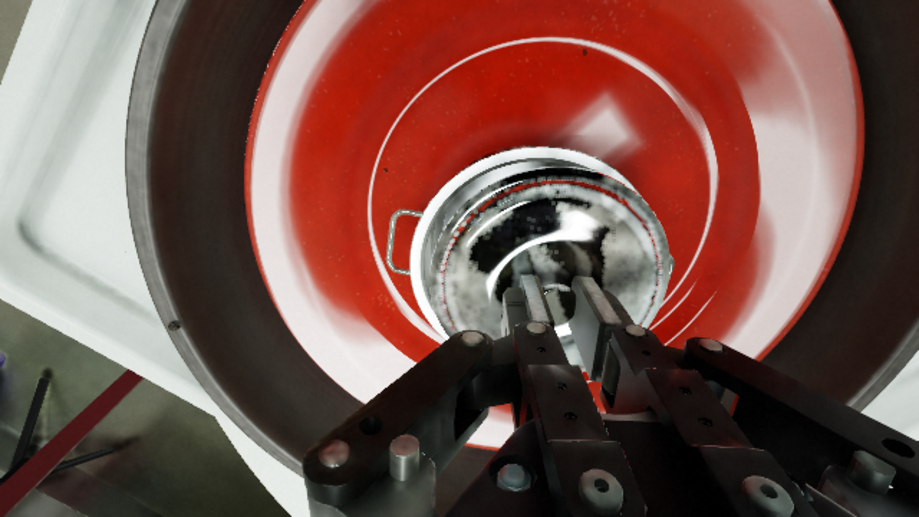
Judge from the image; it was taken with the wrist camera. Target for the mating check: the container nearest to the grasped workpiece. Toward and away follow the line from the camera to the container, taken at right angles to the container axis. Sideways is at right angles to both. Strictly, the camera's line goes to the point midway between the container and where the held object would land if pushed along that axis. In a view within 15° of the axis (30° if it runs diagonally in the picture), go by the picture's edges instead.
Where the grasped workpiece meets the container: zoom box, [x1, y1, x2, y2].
[270, 27, 760, 517]
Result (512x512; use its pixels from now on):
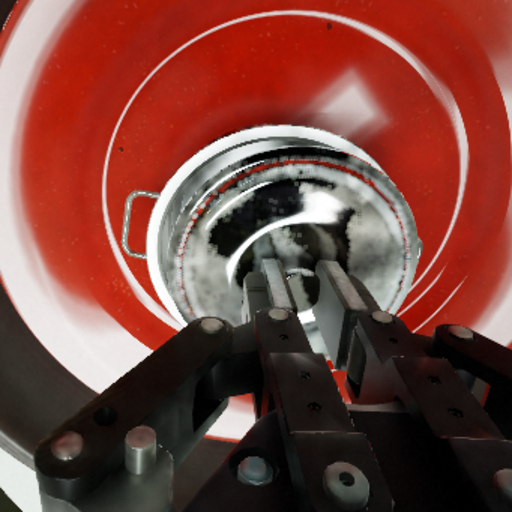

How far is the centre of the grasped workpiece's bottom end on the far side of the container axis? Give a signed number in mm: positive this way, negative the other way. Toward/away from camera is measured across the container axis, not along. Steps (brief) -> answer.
Leading end at [290, 268], container at [274, 254]
Gap along the axis ≈ 1.4 mm
Pushed straight on, it lands at [289, 266]
Its miss has a component of 16.0 px further from the camera
Scale that way ≈ 2.23 px/mm
Offset = 16.0 / 2.23 = 7.2 mm
Answer: 7.2

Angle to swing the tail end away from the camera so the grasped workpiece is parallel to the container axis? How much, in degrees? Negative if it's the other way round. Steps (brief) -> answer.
Leading end at [290, 268]
10 mm back along its center line: [294, 281]
If it were straight, that would be at [294, 281]
The difference has a component of 0.1 px nearer to the camera
At about 2.3 px/mm, that's 0.1 / 2.3 = 0.0 mm
Its tail end leans asin(0.0 / 10) = 0° that way
Answer: 0

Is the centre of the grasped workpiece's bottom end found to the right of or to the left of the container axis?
right
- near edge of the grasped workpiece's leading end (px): [253, 153]
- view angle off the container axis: 28 degrees
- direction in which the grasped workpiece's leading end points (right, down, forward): [0.02, -0.42, 0.91]
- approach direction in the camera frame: [0.02, -0.43, 0.90]
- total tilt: 0 degrees
